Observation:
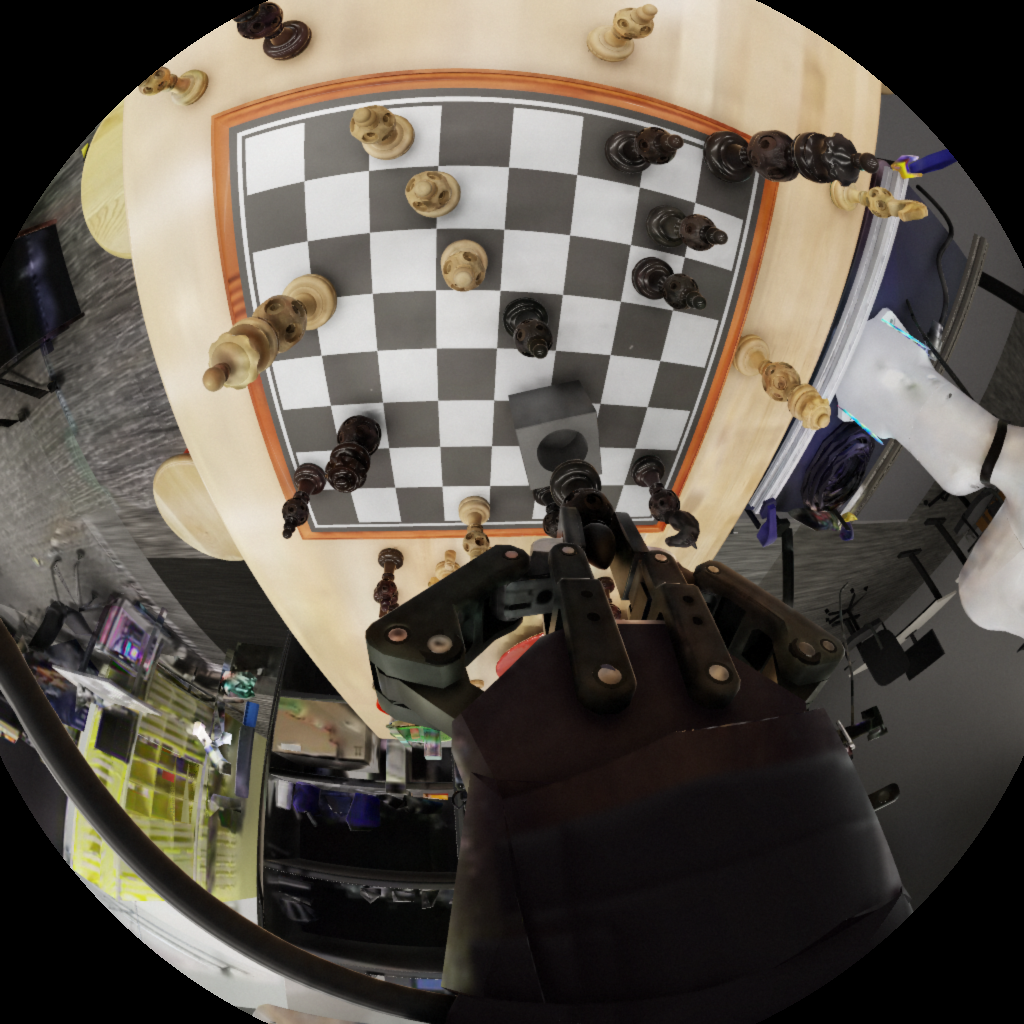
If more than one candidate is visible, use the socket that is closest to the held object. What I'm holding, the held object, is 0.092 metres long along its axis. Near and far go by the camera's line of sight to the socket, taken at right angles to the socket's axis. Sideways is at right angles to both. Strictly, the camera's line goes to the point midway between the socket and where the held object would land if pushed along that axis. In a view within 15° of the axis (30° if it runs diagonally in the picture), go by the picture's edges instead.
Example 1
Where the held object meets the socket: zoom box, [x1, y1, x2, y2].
[480, 370, 790, 680]
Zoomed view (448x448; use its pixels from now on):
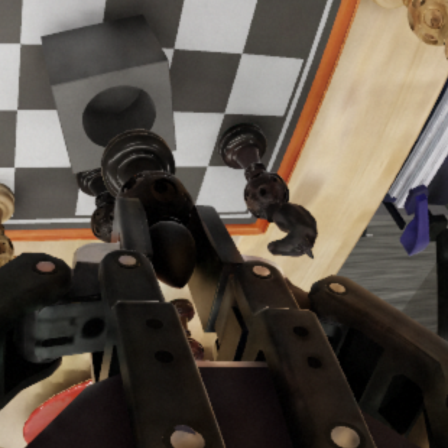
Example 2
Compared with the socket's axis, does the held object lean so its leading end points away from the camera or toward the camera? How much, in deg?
Away, 20.3°
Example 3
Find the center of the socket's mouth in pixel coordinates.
x=119, y=118
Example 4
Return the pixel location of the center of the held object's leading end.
x=135, y=162
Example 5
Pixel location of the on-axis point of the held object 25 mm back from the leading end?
x=144, y=187
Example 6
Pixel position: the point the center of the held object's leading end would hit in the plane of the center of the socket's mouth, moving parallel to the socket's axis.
x=120, y=117
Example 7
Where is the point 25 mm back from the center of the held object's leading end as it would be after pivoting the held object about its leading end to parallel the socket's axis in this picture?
x=150, y=206
